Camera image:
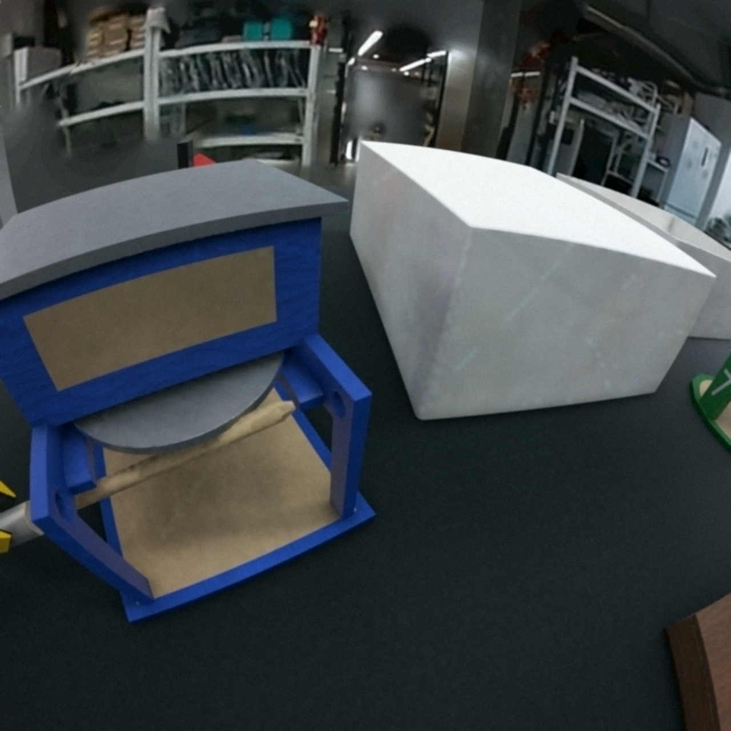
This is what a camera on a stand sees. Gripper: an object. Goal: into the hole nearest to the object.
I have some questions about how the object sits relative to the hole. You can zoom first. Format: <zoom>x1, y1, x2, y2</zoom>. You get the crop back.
<zoom>250, 320, 410, 480</zoom>
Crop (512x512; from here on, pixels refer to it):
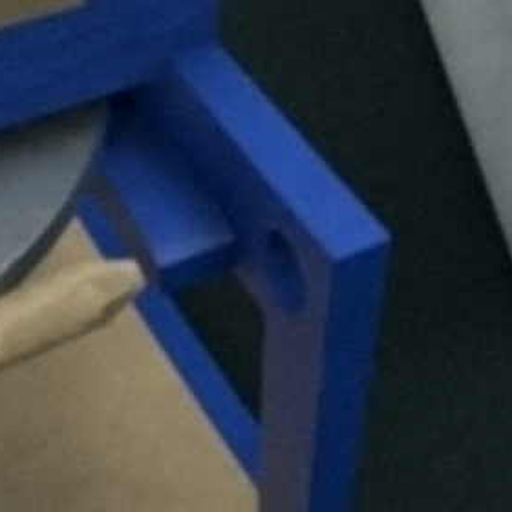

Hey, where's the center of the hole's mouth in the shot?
(281, 268)

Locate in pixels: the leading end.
(140, 272)

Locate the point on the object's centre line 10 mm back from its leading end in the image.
(65, 306)

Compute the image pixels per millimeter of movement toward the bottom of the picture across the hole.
8.2

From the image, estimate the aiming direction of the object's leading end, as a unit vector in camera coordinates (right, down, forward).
[0.90, -0.40, 0.19]

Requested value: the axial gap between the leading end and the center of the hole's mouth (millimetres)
15.9

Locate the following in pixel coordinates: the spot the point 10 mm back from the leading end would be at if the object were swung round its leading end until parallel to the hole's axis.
(65, 301)

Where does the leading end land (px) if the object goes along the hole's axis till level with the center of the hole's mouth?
(255, 229)

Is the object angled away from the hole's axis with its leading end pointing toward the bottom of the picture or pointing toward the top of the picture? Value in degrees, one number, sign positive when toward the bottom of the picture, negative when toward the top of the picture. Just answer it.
-3

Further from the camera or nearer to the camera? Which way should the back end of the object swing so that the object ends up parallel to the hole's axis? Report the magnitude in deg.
17 degrees nearer

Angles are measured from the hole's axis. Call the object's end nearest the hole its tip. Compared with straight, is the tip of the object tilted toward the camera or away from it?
The tip is tilted 17° toward the camera.

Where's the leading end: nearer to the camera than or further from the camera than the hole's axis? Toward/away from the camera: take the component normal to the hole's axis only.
Further

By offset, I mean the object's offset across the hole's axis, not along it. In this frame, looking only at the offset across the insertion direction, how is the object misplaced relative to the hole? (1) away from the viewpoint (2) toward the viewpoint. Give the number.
1
